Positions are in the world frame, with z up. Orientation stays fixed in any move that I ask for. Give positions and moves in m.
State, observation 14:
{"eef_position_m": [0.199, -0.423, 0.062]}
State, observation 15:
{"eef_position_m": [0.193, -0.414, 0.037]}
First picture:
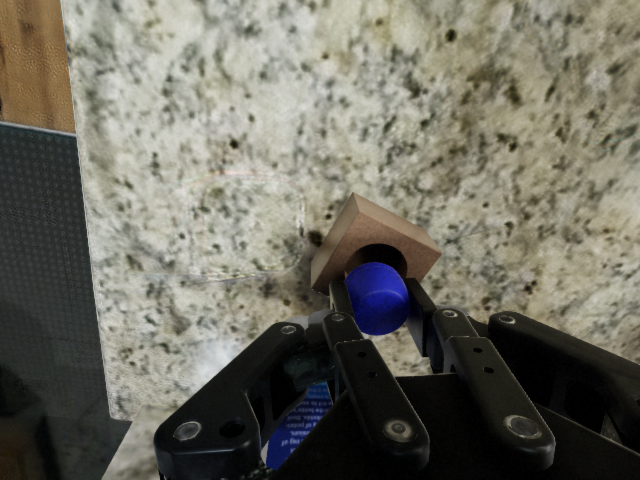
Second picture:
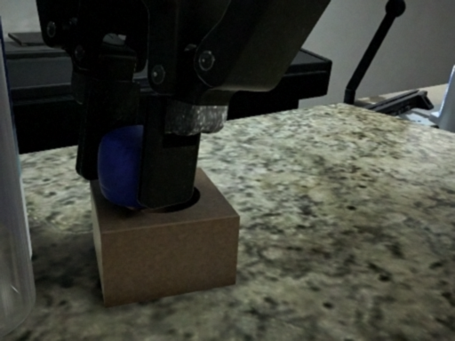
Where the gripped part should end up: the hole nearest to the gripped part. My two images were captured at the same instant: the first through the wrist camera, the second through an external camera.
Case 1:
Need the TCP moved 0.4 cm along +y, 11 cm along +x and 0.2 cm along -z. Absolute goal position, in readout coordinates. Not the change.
[0.303, -0.410, 0.035]
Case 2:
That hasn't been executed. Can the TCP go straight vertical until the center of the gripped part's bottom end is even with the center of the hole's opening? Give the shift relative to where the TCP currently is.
[0.000, 0.000, -0.003]
